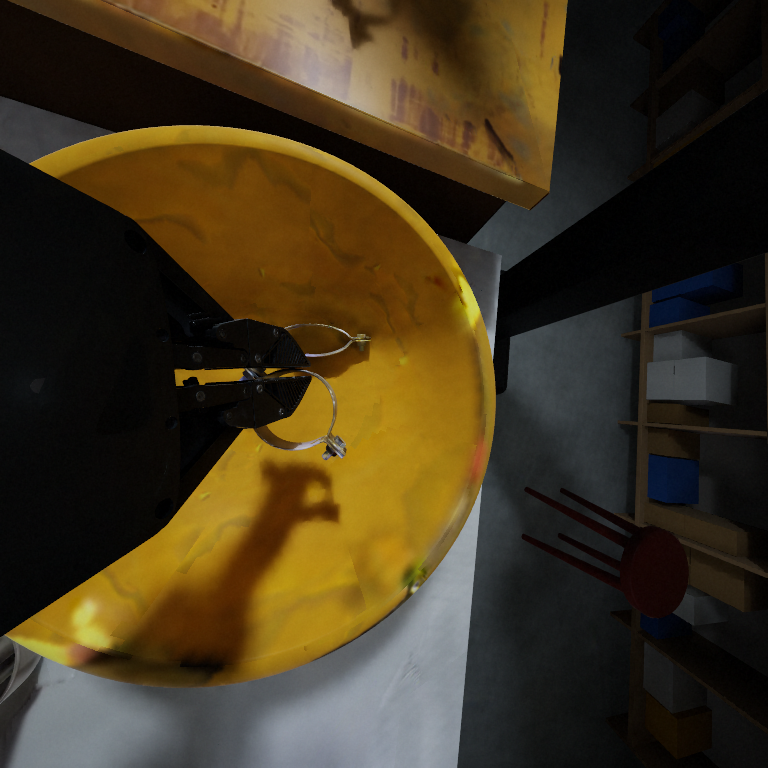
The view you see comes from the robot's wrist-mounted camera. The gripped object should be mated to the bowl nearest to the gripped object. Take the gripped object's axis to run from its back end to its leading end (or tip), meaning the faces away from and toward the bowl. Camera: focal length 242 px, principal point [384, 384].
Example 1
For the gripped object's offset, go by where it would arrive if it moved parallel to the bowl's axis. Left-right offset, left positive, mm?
-21.0 mm

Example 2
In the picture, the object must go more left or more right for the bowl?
More left

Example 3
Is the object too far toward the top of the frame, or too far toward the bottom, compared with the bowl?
Too far toward the bottom

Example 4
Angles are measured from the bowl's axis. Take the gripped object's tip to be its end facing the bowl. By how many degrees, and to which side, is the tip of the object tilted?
8° to the right

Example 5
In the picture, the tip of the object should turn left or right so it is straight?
left

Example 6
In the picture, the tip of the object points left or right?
right
